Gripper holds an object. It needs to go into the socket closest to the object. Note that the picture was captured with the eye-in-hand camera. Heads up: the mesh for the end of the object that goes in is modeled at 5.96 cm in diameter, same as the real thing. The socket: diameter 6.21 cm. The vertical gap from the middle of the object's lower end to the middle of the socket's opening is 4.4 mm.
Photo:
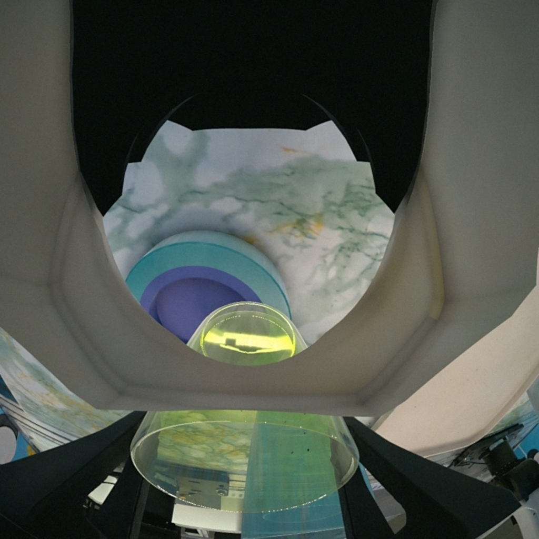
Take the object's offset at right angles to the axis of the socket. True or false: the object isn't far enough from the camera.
False

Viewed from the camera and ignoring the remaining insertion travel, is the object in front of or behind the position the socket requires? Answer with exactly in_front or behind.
behind

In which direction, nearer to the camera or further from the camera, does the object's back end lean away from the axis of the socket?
nearer

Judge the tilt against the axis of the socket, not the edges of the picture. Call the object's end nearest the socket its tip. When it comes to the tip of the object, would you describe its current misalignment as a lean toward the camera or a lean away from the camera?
Away

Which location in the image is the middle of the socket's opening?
[201, 328]

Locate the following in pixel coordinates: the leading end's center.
[248, 344]

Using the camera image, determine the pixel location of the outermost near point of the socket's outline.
[208, 278]

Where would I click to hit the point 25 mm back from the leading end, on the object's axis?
[246, 376]

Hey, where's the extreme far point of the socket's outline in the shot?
[197, 366]

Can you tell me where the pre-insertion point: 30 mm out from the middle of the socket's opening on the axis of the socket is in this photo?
[190, 366]

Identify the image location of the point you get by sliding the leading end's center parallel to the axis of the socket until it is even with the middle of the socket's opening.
[248, 339]

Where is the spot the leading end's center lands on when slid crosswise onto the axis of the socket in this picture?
[200, 333]
